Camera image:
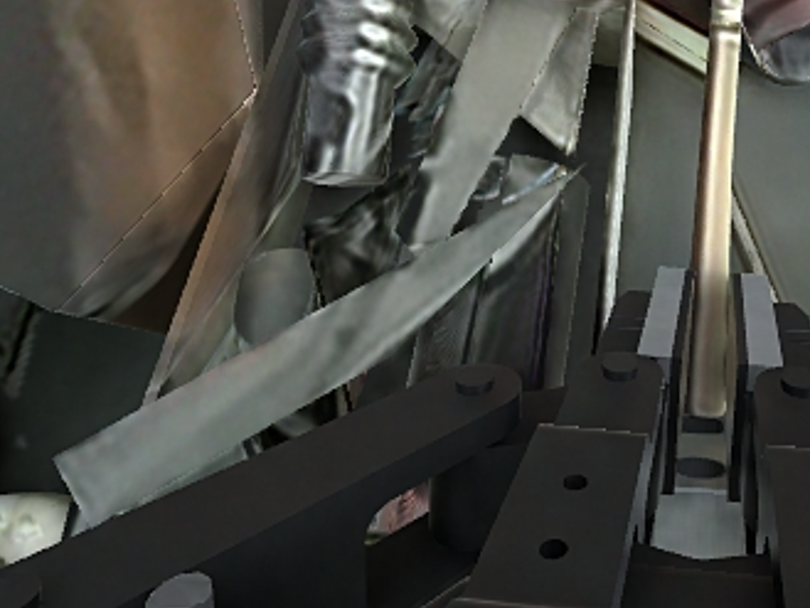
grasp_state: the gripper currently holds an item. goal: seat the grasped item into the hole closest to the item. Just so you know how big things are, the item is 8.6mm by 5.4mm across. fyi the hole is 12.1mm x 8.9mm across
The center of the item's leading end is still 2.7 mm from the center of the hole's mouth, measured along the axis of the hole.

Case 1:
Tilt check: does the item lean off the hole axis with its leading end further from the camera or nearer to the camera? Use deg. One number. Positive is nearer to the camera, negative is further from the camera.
4
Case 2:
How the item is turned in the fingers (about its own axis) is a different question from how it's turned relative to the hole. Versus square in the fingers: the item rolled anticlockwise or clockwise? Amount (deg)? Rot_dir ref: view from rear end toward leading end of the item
7° clockwise
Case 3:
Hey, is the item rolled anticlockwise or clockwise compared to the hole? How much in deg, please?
12° clockwise
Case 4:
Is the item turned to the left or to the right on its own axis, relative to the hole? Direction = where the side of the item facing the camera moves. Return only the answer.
Left
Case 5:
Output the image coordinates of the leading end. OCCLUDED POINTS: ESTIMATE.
(701, 414)
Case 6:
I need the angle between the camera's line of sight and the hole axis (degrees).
73
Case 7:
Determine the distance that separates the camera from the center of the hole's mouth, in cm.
16.4 cm
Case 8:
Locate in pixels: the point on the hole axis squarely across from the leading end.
(693, 410)
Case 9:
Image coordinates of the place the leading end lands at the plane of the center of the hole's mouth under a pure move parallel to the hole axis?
(700, 429)
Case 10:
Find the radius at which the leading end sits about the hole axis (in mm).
2
